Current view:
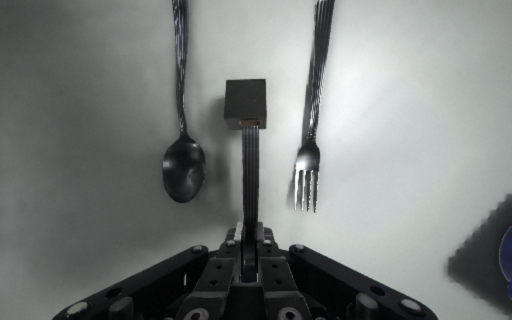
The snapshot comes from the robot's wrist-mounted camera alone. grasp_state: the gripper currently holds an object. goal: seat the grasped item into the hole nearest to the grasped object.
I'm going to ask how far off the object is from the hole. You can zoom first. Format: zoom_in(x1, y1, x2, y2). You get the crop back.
zoom_in(200, 100, 300, 200)
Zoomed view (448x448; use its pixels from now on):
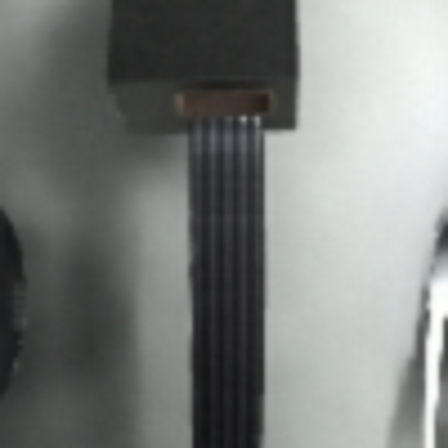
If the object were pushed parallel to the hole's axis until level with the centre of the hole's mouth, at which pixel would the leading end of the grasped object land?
(226, 103)
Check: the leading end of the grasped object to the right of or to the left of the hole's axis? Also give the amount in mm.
0.2 mm right
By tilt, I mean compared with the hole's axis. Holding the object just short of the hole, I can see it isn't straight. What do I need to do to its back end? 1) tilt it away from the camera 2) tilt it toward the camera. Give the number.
2
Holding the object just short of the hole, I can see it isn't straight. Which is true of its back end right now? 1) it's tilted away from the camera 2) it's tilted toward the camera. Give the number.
1
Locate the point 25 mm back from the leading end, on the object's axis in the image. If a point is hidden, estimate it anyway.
(226, 265)
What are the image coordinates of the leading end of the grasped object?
(226, 114)
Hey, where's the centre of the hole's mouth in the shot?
(224, 104)
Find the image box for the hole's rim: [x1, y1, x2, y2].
[177, 91, 269, 115]
